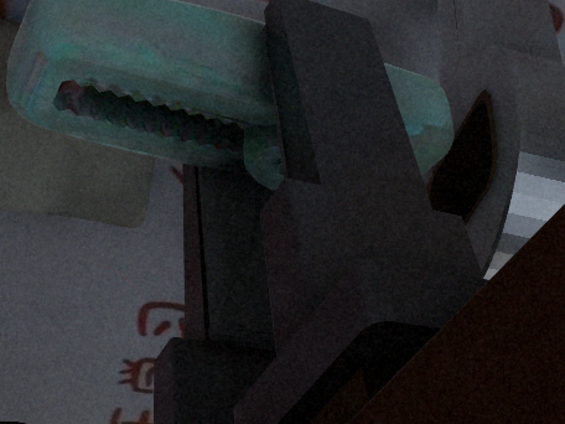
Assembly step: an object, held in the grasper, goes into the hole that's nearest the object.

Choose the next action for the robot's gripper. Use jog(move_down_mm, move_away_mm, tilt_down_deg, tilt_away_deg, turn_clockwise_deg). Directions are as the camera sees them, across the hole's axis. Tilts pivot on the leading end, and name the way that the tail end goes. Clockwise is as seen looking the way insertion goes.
jog(5.2, 7.6, 0, 13, -7)
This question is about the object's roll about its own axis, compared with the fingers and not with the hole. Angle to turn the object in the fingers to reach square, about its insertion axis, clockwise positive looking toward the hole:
-11.3°
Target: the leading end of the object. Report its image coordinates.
(431, 144)
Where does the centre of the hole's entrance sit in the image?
(458, 180)
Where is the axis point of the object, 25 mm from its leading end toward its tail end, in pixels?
(301, 113)
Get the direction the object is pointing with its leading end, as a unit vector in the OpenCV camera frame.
[0.86, 0.22, 0.46]
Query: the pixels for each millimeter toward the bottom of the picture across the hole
5.5
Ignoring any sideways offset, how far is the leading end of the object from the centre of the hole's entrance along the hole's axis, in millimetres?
8.9 mm
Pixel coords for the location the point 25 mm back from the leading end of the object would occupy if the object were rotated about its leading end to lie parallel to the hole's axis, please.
(292, 112)
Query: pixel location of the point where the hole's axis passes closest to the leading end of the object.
(412, 170)
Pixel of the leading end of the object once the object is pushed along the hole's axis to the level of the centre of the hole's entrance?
(478, 155)
